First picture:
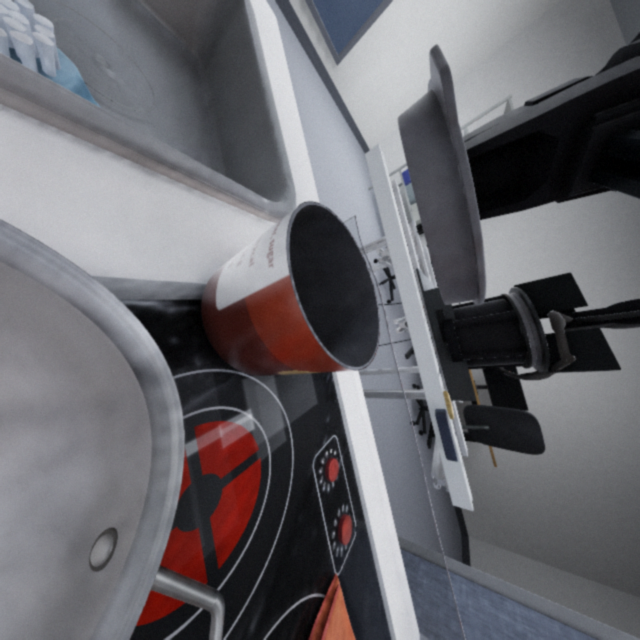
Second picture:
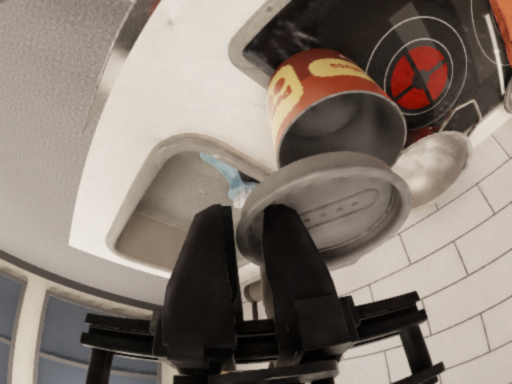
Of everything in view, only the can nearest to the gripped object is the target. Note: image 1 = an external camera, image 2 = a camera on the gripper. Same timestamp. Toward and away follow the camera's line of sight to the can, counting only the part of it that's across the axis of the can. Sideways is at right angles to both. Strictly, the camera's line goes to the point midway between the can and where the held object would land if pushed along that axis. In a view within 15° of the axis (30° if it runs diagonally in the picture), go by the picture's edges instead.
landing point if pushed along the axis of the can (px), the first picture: x=351, y=255

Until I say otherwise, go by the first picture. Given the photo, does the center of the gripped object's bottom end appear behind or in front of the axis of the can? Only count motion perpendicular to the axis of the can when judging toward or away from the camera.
behind

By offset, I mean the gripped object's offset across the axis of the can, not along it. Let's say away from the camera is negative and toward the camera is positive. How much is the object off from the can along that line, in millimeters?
-15.2 mm
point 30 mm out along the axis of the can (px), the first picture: x=433, y=254
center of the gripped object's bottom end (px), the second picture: x=322, y=212
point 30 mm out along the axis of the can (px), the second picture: x=368, y=204
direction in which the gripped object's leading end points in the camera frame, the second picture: [-0.08, -0.75, 0.65]
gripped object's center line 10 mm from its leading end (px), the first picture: x=456, y=208
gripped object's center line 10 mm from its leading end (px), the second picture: x=328, y=234
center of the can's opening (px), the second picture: x=345, y=152
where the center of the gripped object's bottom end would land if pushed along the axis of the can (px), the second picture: x=306, y=159
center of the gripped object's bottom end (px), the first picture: x=422, y=222
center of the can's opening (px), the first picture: x=347, y=285
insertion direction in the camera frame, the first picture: [-0.79, 0.21, 0.57]
